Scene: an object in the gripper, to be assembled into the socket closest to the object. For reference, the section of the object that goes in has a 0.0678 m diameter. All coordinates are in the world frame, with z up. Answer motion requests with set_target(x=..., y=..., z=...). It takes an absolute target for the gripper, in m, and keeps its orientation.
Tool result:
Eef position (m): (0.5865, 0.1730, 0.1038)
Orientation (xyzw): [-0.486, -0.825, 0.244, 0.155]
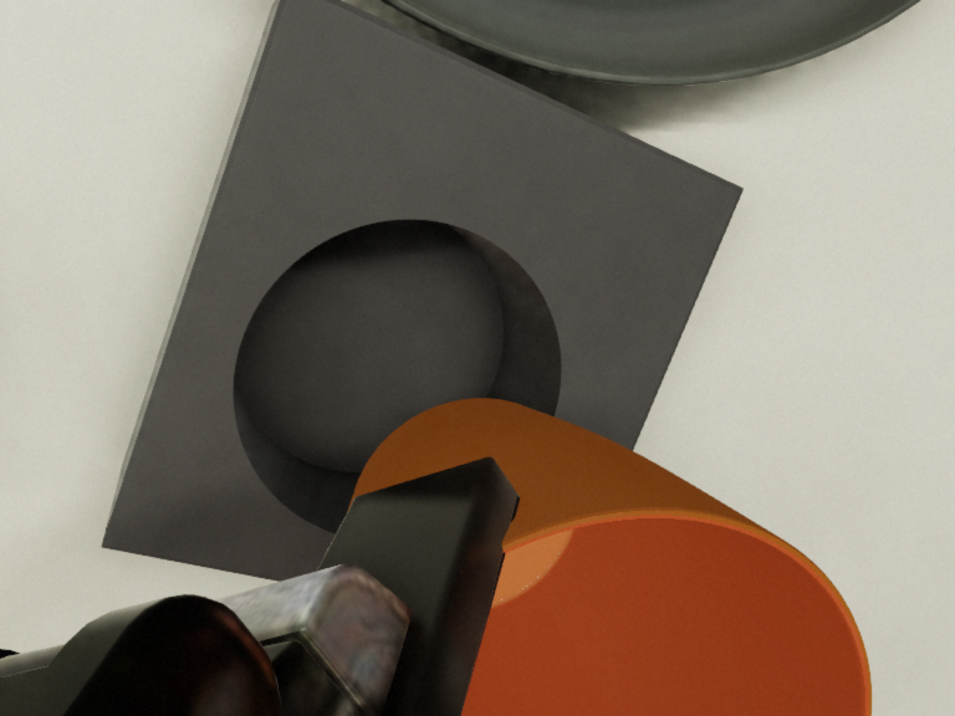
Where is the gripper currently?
(0.5865, 0.1730, 0.1038)
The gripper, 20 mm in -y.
set_target(x=0.5865, y=0.1530, z=0.1038)
